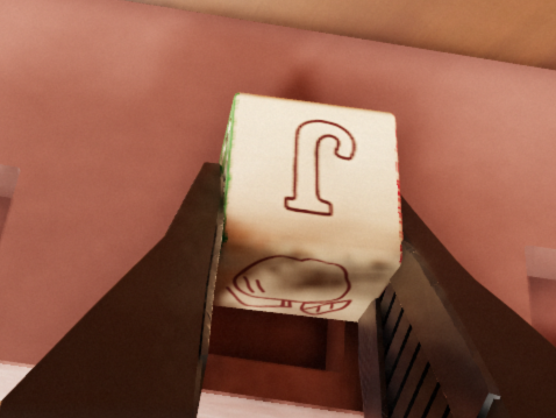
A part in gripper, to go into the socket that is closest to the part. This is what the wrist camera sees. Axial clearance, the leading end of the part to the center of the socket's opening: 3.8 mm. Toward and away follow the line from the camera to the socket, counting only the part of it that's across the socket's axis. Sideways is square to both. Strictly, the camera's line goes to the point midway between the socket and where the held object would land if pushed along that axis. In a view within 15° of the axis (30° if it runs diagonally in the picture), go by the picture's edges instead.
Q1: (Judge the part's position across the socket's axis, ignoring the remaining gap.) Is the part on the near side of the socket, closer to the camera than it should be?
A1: No
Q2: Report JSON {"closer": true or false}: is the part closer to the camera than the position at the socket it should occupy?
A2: {"closer": false}
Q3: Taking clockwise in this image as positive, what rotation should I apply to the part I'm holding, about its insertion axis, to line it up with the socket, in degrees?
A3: +2°
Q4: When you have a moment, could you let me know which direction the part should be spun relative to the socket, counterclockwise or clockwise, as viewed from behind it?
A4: Clockwise
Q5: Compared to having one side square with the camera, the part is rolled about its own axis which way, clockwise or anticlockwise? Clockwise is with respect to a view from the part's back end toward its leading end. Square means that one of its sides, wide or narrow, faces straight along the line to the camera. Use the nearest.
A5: anticlockwise
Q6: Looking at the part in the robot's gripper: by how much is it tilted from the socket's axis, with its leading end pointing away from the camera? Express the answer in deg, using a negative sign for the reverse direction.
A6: -5
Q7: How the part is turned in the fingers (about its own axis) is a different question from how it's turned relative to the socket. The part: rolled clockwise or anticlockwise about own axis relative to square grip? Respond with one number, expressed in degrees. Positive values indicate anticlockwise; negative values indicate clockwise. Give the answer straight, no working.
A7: 1
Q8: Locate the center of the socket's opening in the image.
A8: [269, 279]
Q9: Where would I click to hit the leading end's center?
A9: [285, 241]
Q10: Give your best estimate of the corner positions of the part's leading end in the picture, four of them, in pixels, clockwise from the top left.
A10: [217, 166], [358, 184], [361, 325], [203, 307]
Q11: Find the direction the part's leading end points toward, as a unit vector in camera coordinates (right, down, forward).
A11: [-0.14, 0.64, 0.75]
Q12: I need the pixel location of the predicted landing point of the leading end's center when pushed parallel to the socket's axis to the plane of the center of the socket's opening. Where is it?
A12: [282, 248]
